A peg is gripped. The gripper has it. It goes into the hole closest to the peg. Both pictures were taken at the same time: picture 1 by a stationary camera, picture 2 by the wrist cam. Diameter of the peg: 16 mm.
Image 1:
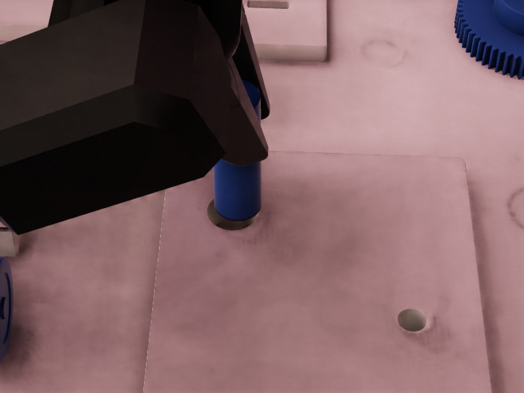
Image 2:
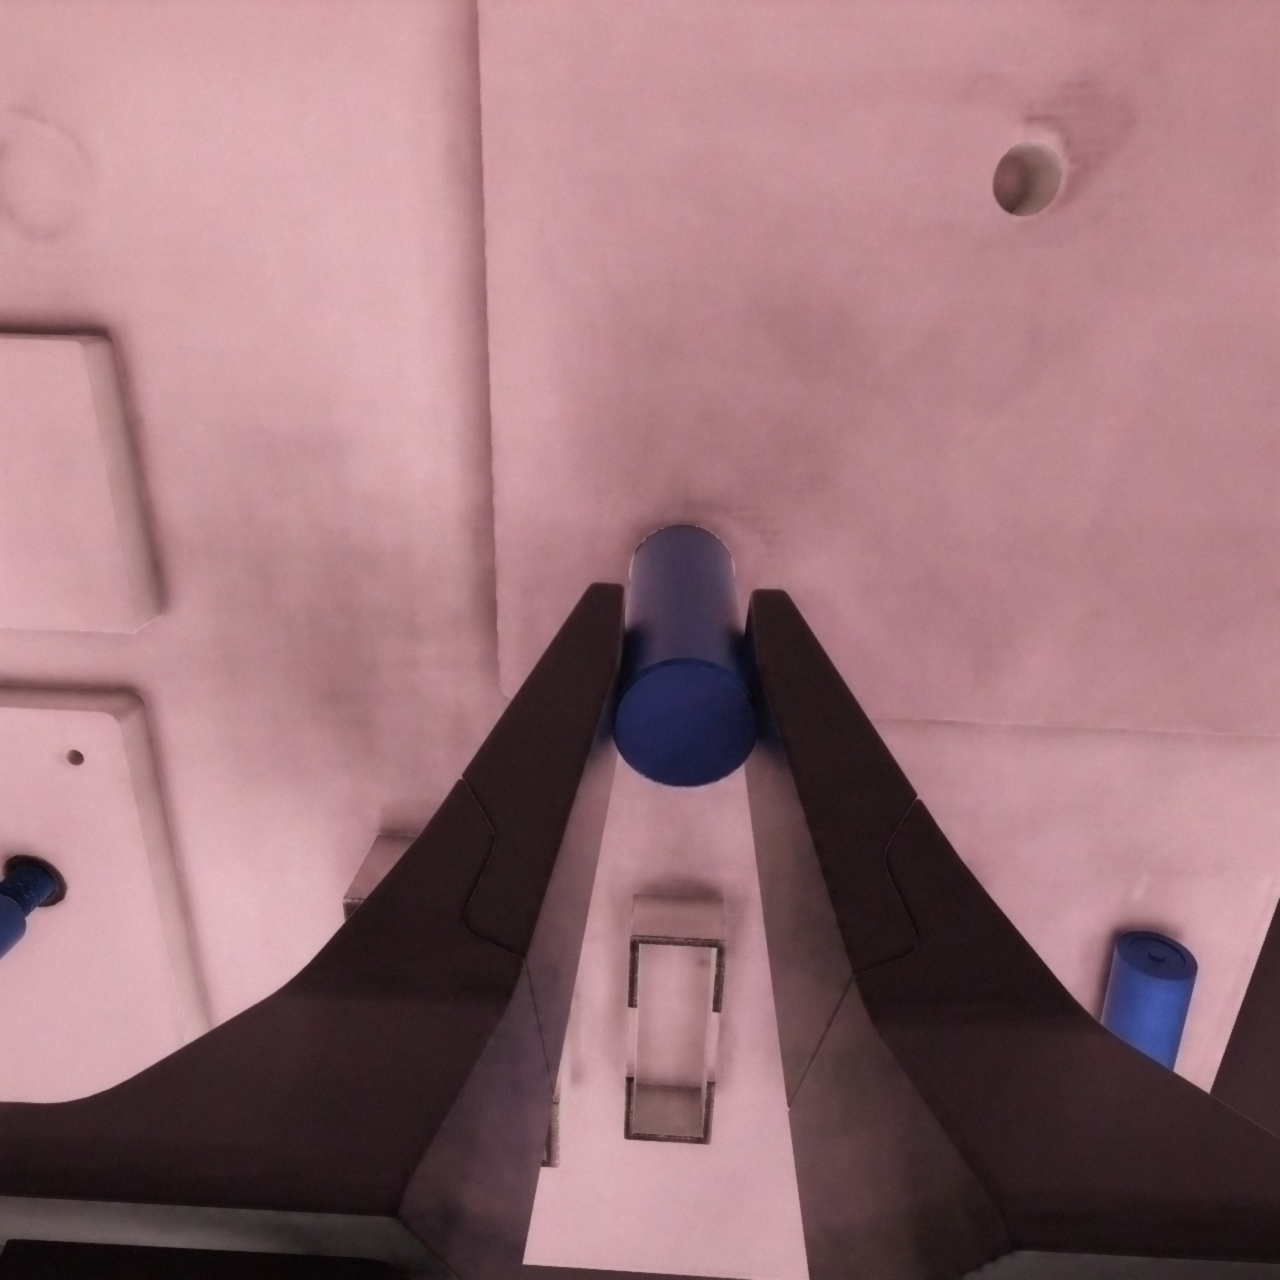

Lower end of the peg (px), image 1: [238, 204]
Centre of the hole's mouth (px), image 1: [232, 211]
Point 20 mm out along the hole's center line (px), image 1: [233, 169]
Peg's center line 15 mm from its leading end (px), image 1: [237, 174]
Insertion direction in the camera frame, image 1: [-0.02, 0.69, 0.72]
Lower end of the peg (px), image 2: [682, 572]
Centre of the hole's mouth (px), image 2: [682, 577]
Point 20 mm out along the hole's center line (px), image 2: [681, 620]
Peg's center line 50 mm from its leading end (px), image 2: [684, 726]
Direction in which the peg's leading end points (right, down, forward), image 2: [0.04, -0.40, 0.92]
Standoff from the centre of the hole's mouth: 3.3 mm
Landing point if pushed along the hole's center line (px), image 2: [682, 566]
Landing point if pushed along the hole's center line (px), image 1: [237, 211]
